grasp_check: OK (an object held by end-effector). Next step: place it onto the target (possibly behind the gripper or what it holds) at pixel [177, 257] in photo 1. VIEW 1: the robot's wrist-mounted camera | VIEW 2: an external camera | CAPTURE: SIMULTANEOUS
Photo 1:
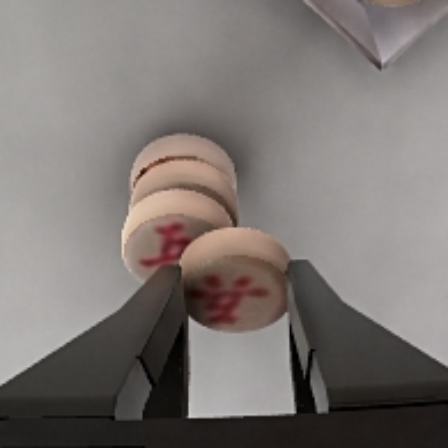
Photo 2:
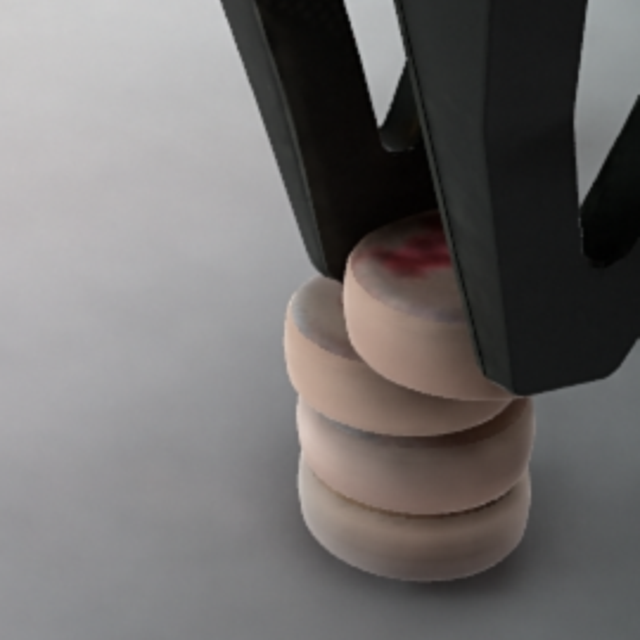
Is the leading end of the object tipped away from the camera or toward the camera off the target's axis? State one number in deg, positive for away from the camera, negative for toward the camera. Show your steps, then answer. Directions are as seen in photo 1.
If it were straight, the object would be seen about 43° from end-on
It's seen about 45° from end-on
Its rear end leans 45 - 43 = 2° away from the camera, so its leading end points toward the camera
Answer: -2
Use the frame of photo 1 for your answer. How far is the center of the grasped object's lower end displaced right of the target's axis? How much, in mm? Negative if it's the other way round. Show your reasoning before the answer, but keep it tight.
Leading end at (235, 266), target at (177, 257)
Gap along the axis ≈ 2.6 mm
Pushed straight on, it lands at (235, 258)
Its miss has a component of 58.4 px right
Scale that way ≈ 4.33 px/mm
Offset = 58.4 / 4.33 = 13.5 mm
Answer: 13.5
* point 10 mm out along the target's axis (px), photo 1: (175, 288)
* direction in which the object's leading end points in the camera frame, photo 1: [-0.08, -0.66, 0.75]
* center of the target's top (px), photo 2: (402, 304)
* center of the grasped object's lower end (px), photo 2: (473, 339)
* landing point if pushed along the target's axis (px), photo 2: (472, 360)
